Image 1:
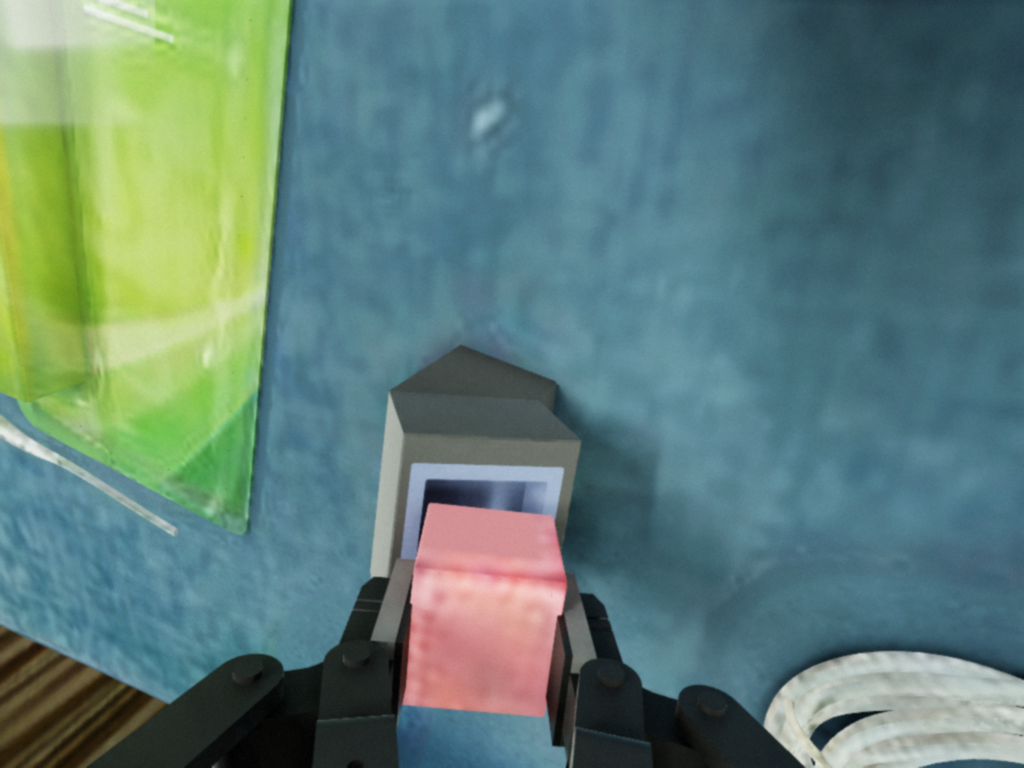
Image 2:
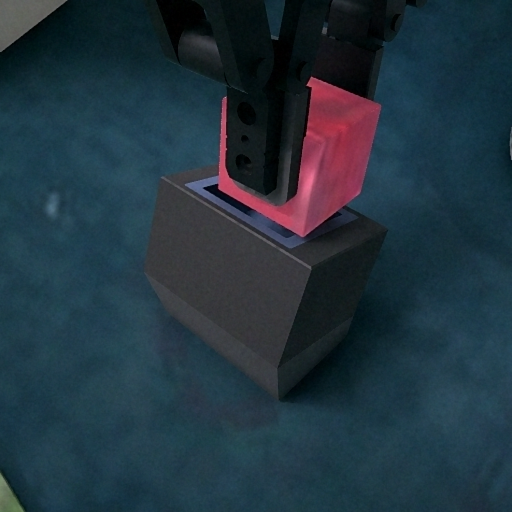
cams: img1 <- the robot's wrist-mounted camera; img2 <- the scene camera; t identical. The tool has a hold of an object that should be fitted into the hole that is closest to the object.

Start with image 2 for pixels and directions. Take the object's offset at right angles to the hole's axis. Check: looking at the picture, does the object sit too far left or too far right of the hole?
Too far right
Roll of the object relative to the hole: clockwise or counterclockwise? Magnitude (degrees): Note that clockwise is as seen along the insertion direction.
1° counterclockwise
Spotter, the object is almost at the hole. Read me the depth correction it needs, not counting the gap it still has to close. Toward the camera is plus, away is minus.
-2.2 mm
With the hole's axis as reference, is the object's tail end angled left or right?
Left
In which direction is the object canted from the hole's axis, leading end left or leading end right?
Right
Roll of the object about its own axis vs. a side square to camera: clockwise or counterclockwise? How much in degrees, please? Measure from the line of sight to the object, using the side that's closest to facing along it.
32° clockwise
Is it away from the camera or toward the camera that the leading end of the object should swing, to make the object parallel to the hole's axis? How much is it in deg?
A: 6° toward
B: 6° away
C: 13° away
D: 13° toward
D
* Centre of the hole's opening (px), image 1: (479, 540)
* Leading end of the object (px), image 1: (483, 567)
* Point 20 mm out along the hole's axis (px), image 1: (497, 579)
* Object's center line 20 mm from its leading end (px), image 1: (482, 609)
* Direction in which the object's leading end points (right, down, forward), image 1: [-0.03, -0.25, 0.97]
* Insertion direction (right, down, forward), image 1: [-0.28, -0.27, 0.92]
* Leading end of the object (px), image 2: (290, 191)
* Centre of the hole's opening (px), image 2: (274, 201)
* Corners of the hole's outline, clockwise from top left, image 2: (201, 187), (263, 171), (343, 214), (286, 238)
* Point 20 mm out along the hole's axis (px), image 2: (289, 149)
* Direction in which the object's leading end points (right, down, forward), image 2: [-0.08, 0.74, 0.66]
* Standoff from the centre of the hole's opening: 0.0063 m
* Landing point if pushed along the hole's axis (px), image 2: (285, 207)
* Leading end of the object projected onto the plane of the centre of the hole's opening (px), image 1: (478, 555)
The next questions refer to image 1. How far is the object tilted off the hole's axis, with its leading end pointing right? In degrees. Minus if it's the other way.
13
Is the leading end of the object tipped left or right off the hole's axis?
Right
